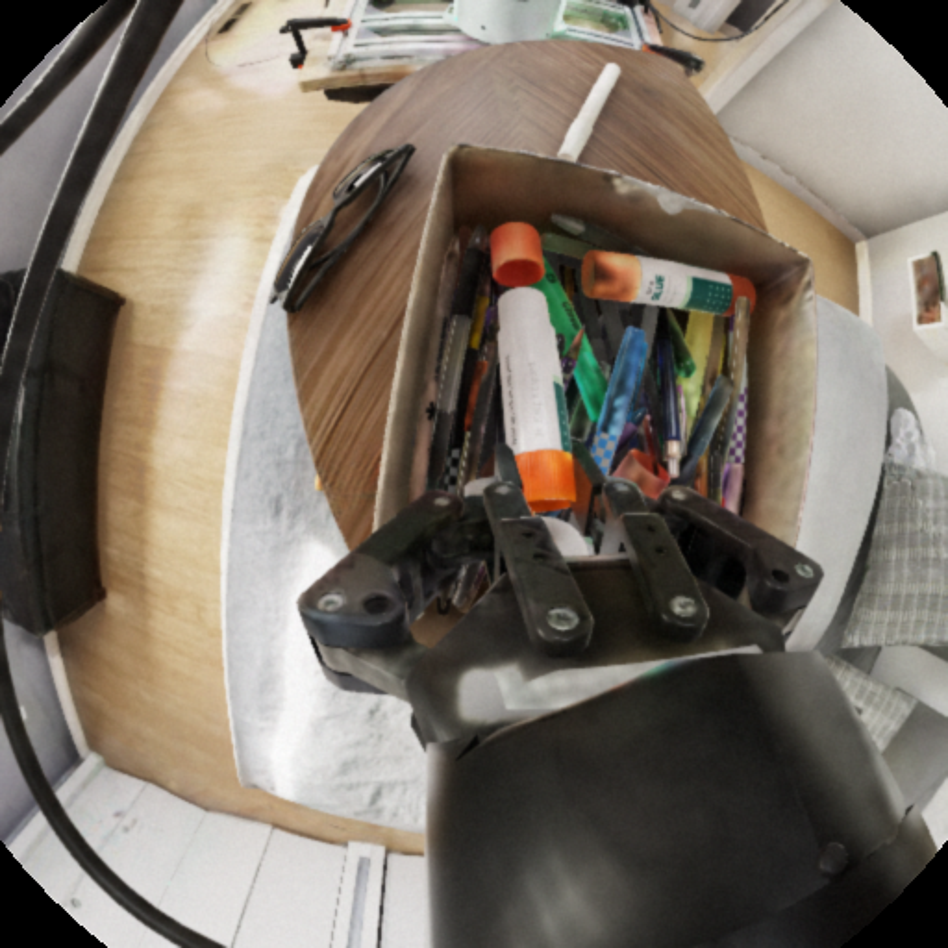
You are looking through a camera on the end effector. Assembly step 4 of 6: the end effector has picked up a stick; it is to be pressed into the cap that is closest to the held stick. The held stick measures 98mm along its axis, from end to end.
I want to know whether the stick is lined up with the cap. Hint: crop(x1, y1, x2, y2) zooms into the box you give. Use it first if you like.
crop(350, 160, 660, 470)
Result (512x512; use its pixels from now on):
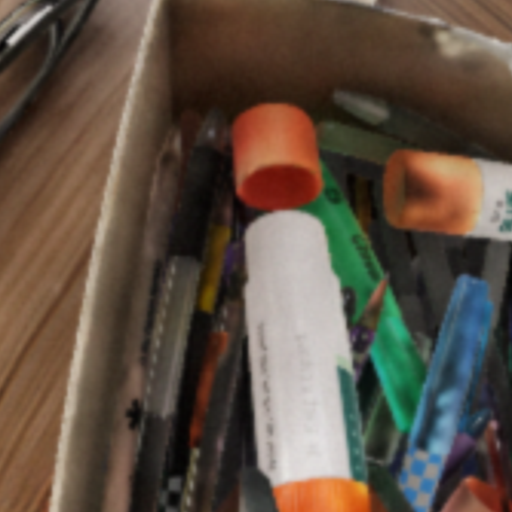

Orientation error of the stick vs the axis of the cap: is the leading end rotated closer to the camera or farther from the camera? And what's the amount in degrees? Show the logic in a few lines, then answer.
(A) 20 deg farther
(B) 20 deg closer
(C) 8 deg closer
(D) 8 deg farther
If it were straight, the stick would be seen about 59° from end-on
It's seen about 51° from end-on
Its rear end leans 59 - 51 = 8° closer to the camera, so its leading end points farther from the camera
Answer: D

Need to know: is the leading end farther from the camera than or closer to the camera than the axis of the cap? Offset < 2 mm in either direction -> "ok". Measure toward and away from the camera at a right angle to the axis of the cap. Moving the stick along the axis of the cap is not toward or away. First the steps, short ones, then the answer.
Leading end at (284, 236), cap at (279, 188)
Gap along the axis ≈ 17.9 mm
Pushed straight in, it lands at (279, 187)
Its miss has a component of 0.4 px closer to the camera
Scale that way ≈ 1.84 px/mm
Offset = 0.4 / 1.84 = 0.2 mm
Answer: ok

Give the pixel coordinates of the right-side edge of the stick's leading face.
(324, 232)

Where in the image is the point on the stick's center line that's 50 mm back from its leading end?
(303, 386)

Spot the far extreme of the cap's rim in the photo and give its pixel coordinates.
(282, 209)

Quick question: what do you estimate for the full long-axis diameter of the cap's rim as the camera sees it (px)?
80 px

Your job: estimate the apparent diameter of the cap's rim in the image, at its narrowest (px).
44 px

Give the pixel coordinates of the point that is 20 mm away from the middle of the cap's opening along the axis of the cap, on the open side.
(286, 242)

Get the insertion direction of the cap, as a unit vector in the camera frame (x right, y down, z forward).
[-0.05, -0.99, 0.14]

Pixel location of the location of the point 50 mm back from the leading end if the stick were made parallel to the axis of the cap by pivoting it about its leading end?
(301, 396)

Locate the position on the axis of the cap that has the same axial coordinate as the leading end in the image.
(285, 236)

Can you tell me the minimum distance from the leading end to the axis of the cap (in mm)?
0.3 mm
